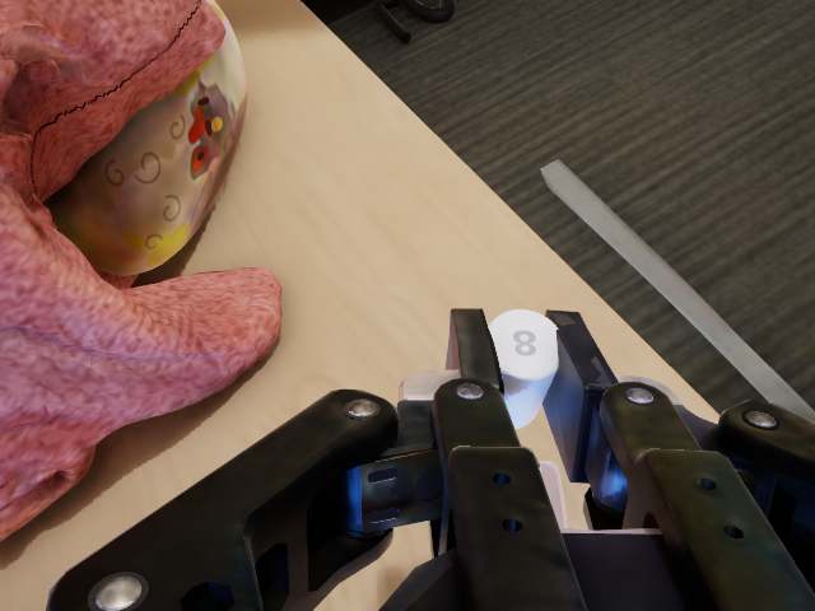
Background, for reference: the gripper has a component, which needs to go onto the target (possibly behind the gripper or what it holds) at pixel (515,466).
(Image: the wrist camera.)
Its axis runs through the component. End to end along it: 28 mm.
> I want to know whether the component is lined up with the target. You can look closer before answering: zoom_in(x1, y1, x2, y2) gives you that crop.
zoom_in(400, 300, 670, 570)
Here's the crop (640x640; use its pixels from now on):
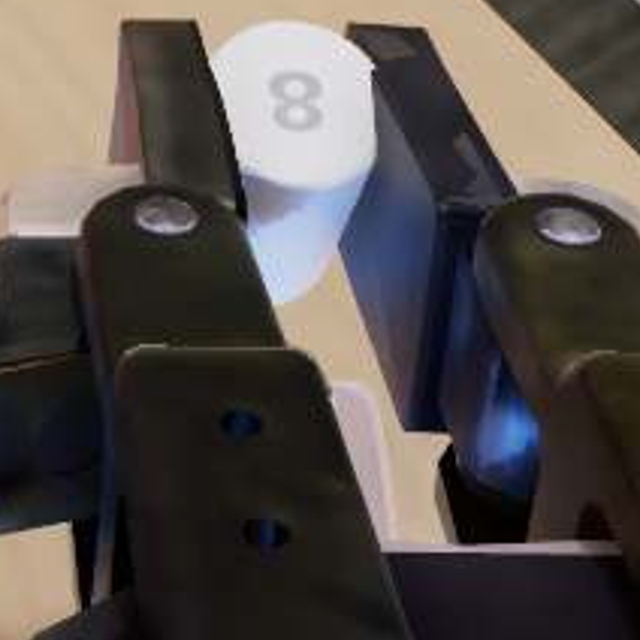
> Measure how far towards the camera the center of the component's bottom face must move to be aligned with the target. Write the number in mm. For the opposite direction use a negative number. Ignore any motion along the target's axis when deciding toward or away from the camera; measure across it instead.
5
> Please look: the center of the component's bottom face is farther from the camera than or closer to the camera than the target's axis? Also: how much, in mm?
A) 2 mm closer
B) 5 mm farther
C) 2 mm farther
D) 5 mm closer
B
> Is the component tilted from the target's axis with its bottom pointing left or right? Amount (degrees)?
Left, 12°
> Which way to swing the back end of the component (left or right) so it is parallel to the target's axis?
Left
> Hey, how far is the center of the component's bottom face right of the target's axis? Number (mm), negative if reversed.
-1
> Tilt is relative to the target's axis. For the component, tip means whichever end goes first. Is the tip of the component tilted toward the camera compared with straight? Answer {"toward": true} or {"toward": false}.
{"toward": false}
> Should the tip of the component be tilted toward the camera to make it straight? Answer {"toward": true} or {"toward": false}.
{"toward": true}
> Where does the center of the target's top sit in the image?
(273, 393)
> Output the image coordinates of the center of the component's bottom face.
(248, 225)
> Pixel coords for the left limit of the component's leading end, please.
(161, 227)
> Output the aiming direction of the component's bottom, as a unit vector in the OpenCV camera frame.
[-0.04, 0.51, 0.86]
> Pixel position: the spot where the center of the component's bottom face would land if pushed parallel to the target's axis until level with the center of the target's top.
(263, 354)
